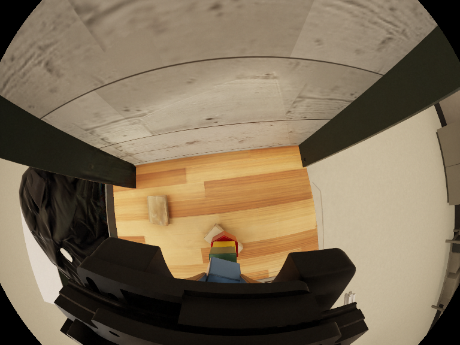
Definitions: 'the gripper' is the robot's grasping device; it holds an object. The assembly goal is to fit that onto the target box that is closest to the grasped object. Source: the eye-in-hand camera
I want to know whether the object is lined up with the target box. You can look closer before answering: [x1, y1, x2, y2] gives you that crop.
[170, 220, 270, 320]
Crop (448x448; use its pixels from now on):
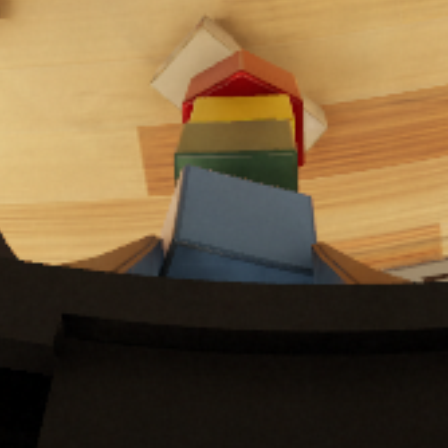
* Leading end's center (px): [229, 231]
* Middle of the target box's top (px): [237, 207]
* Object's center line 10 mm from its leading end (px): [227, 258]
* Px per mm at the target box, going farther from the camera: 3.8
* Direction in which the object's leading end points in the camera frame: [-0.01, -0.09, 1.00]
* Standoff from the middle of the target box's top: 1.37 cm
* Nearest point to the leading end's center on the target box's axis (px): [236, 229]
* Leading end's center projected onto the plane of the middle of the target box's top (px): [230, 209]
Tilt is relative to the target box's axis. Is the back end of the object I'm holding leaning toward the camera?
No.
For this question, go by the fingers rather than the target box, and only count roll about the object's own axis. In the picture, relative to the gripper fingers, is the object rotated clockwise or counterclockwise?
It's rotated clockwise.
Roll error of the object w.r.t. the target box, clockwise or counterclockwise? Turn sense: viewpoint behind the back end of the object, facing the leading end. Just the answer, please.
Clockwise
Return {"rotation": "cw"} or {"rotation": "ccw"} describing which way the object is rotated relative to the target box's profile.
{"rotation": "cw"}
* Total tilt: 14°
